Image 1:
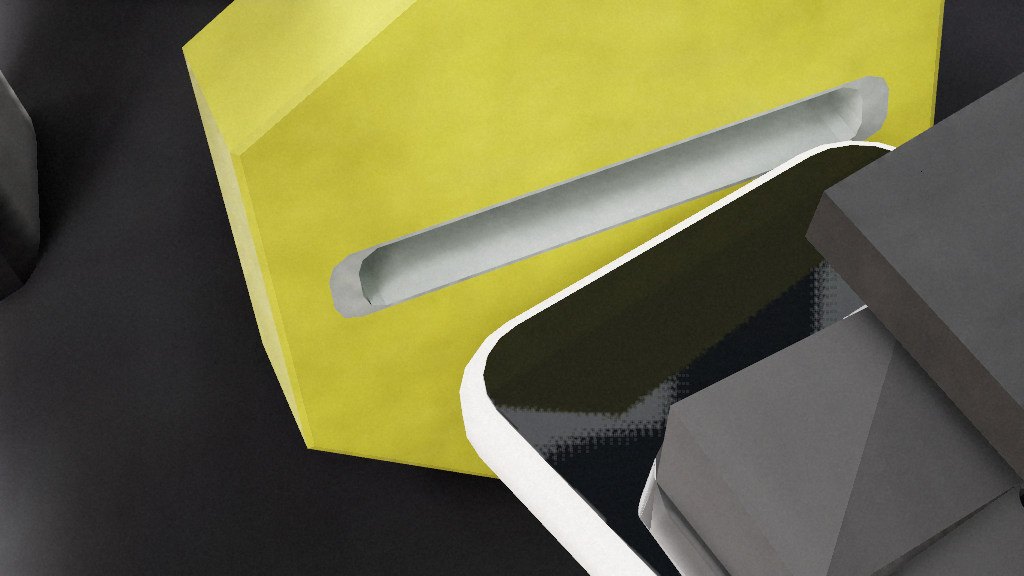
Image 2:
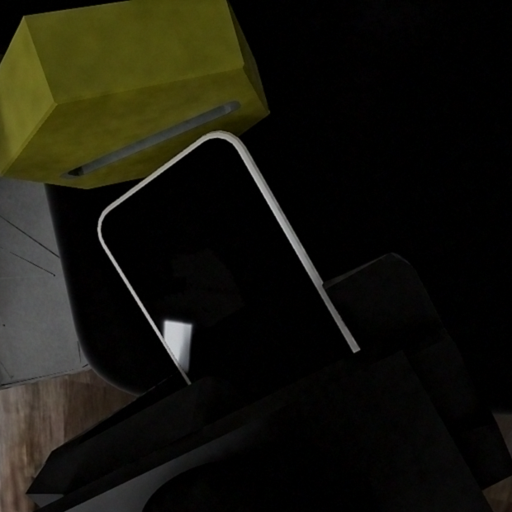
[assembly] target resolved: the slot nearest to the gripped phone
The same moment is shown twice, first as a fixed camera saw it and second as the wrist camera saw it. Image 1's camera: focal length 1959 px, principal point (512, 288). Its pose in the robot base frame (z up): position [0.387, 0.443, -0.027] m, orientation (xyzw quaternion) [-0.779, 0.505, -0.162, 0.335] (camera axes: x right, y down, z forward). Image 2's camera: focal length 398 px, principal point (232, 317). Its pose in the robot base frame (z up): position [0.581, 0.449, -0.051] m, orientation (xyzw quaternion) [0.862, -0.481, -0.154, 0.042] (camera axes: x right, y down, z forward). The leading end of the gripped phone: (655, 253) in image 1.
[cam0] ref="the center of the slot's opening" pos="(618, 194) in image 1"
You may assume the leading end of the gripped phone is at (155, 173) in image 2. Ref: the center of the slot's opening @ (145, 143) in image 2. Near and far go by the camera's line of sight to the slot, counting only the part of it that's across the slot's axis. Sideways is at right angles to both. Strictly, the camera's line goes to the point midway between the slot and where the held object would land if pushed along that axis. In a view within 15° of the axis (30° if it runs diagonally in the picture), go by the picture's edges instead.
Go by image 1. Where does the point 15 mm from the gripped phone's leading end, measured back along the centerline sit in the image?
(723, 313)

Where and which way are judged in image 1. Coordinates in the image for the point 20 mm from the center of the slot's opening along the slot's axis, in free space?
(677, 283)

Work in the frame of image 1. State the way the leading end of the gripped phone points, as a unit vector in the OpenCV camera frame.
[-0.58, -0.56, 0.59]

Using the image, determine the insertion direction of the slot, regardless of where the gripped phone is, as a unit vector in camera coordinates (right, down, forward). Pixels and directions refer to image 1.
[-0.37, -0.65, 0.66]

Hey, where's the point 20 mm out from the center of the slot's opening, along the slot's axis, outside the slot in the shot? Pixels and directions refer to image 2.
(160, 188)

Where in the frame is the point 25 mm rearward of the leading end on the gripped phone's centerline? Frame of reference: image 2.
(184, 222)

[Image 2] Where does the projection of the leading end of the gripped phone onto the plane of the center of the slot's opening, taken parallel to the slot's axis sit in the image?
(145, 143)

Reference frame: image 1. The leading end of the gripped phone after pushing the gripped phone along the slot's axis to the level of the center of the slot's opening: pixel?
(617, 196)

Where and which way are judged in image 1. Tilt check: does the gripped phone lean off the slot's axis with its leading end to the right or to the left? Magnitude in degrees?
13° left

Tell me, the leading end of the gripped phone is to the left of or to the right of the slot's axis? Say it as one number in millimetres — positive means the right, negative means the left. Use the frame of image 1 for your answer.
0

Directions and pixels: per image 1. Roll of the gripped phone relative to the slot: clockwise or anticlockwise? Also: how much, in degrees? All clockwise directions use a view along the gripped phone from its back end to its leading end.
1° clockwise

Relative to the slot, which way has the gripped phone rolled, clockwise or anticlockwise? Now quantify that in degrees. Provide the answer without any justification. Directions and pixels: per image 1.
1° clockwise
